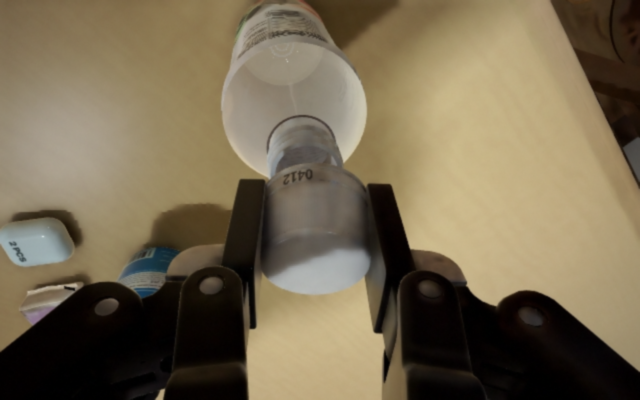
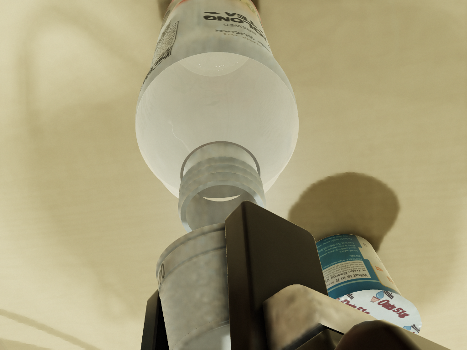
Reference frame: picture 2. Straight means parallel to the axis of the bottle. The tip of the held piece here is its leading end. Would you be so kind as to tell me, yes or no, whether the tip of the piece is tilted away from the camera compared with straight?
No
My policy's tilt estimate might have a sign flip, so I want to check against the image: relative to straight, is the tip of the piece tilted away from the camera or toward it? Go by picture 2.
The tip is tilted toward the camera.
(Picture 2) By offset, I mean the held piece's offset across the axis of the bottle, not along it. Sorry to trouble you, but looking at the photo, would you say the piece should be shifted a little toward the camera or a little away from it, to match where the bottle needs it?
away
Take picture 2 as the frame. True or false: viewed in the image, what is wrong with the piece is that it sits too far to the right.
False
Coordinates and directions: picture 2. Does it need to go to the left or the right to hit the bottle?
right
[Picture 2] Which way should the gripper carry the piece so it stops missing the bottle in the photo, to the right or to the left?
It should carry it to the right.
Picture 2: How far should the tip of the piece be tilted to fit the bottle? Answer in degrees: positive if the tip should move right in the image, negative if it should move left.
+8°
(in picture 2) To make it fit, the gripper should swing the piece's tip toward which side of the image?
Right
